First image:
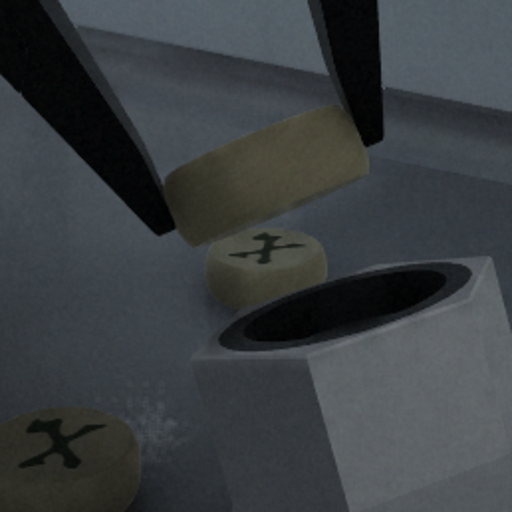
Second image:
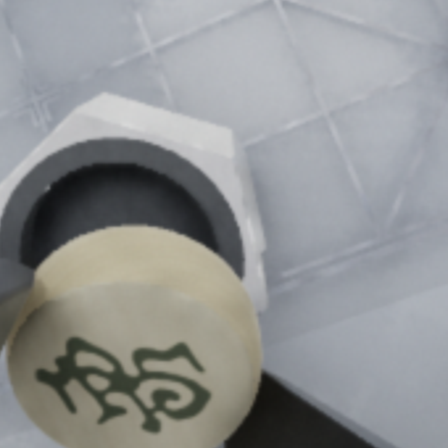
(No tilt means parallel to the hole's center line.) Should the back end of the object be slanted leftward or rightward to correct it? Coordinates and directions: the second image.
It should be slanted leftward.

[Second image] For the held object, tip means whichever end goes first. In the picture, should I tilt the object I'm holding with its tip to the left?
No

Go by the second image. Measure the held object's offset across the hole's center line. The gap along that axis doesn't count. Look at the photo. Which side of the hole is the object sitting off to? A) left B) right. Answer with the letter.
B

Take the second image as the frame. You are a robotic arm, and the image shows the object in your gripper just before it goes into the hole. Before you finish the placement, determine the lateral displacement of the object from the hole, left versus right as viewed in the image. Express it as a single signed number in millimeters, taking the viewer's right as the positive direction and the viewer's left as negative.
+6.8 mm

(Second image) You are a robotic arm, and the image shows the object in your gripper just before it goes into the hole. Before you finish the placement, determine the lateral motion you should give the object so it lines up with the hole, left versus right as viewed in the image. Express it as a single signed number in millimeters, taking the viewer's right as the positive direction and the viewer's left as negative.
-6.8 mm

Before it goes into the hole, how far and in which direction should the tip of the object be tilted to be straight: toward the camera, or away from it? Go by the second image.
11.3° away from the camera

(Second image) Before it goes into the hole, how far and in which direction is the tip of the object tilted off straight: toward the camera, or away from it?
11.3° toward the camera
